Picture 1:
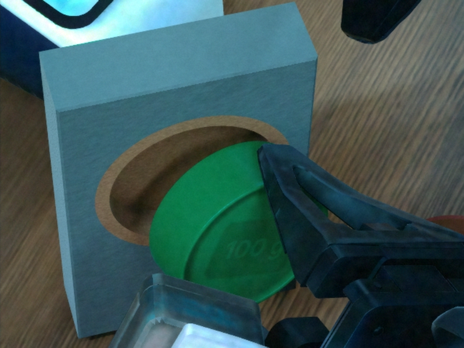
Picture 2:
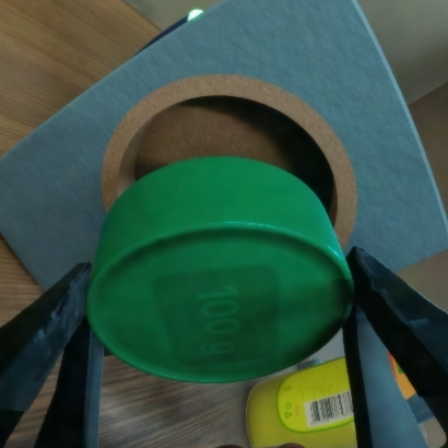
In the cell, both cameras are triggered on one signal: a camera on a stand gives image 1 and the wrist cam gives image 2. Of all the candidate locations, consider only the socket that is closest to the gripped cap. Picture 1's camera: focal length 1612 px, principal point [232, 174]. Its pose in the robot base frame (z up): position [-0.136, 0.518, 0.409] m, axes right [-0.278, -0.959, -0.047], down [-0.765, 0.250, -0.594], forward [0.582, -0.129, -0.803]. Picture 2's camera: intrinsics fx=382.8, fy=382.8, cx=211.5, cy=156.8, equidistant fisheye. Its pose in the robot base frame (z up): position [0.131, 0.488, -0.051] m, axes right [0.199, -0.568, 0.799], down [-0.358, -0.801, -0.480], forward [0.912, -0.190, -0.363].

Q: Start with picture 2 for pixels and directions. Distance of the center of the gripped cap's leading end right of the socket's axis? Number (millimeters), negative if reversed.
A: +3.0
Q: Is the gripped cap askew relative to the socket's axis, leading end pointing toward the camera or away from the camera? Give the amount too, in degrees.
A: toward, 5°
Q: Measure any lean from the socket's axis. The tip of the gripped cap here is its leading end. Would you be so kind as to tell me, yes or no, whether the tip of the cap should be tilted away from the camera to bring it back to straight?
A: Yes
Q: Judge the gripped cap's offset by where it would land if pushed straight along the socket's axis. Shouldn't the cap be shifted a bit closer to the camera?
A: Yes
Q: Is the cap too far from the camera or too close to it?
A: Too far from the camera, by 9.4 mm.
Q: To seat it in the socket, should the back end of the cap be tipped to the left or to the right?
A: left
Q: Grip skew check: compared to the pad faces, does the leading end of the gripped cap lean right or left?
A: left
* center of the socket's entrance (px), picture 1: [194, 183]
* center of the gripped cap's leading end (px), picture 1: [224, 210]
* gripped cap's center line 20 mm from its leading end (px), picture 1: [251, 242]
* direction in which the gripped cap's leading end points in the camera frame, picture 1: [-0.51, -0.60, 0.61]
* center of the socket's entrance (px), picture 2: [222, 207]
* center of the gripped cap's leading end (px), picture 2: [216, 257]
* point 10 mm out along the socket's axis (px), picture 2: [216, 225]
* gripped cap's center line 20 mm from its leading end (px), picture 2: [220, 313]
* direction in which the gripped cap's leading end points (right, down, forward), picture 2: [-0.05, -0.50, 0.86]
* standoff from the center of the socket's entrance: 11.8 mm
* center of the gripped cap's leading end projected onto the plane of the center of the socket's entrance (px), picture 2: [223, 235]
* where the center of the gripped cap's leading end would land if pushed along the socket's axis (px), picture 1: [215, 186]
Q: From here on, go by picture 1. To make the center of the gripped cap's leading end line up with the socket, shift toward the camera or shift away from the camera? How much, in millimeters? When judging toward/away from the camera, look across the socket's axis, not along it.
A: toward, 6.5 mm
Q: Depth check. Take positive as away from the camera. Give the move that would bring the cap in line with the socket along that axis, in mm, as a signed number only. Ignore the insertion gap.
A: -6.5
